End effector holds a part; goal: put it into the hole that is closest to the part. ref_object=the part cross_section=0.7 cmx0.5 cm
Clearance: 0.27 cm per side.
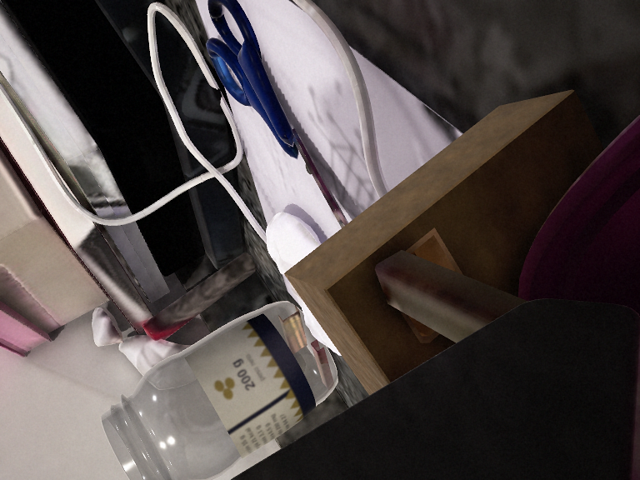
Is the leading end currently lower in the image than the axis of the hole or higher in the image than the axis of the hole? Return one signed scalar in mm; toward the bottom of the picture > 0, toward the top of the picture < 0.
0
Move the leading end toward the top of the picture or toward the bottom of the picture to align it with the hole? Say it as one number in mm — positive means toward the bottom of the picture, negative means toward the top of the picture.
0
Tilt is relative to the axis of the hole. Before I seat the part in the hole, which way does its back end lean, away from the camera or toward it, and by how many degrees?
Away from the camera, by 6 degrees.
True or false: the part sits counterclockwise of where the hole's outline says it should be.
False.
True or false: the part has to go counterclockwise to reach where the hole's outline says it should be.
True.
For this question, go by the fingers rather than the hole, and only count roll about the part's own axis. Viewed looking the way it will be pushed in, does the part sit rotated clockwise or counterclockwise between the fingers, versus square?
clockwise
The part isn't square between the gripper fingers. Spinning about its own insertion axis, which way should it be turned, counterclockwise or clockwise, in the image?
counterclockwise
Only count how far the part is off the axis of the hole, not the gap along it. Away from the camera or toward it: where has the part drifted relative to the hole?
Toward it
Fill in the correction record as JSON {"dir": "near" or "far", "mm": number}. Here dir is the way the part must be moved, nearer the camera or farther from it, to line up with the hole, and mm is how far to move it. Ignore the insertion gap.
{"dir": "far", "mm": 7}
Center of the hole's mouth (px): [429, 287]
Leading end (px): [395, 278]
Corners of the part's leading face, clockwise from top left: [373, 266], [401, 249], [415, 290], [388, 306]
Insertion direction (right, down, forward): [-0.35, -0.07, 0.93]
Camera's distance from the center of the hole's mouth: 9.5 cm
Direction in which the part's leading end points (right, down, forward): [-0.41, -0.20, 0.89]
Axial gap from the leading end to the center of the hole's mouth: 1 mm
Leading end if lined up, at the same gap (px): [433, 289]
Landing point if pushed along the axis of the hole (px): [391, 277]
